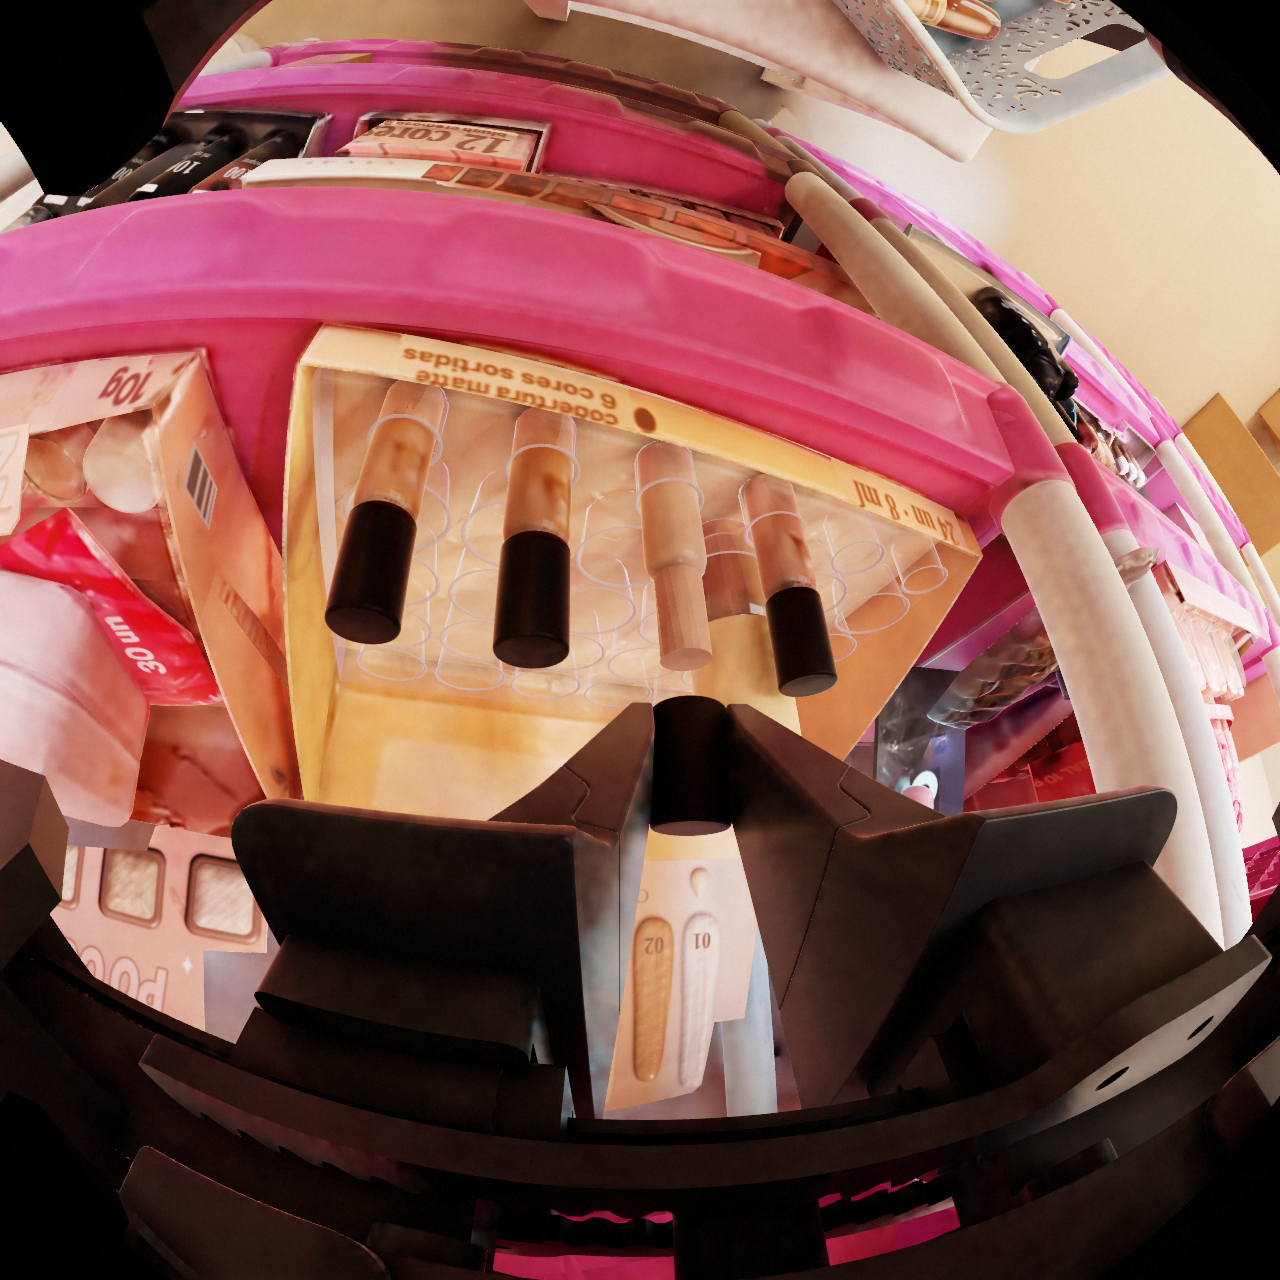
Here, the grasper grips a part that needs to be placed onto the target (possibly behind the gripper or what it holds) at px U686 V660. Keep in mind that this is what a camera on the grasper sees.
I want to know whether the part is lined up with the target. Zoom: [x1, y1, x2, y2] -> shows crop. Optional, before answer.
[550, 620, 840, 910]
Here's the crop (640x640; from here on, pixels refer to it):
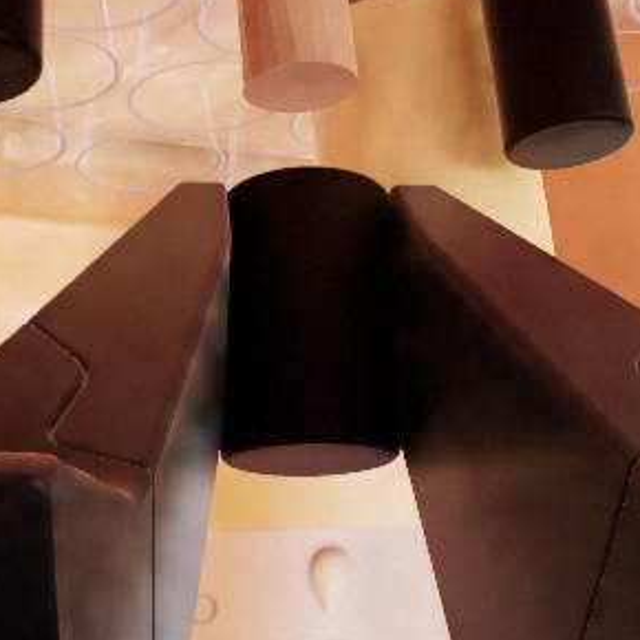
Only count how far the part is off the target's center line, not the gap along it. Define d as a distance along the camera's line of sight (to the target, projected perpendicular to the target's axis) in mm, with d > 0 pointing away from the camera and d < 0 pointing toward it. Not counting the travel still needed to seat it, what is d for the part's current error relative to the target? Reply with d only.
-3.0
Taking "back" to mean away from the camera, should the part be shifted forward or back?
back
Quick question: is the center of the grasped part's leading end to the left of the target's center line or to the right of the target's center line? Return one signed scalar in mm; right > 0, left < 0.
-0.5
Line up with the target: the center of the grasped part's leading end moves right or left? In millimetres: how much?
Right, 0.5 mm
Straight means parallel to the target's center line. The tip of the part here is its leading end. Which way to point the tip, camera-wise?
Toward the camera.
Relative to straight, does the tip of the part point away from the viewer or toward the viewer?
away
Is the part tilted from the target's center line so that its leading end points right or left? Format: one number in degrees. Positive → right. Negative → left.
3.7
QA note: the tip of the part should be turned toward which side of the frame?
Left
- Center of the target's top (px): (300, 88)
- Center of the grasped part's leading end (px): (306, 198)
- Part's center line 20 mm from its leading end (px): (311, 419)
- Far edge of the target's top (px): (302, 112)
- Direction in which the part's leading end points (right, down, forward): [0.01, -0.86, 0.51]
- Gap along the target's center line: 12.2 mm
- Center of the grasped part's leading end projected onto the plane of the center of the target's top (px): (293, 74)
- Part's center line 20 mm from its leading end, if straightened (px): (327, 420)
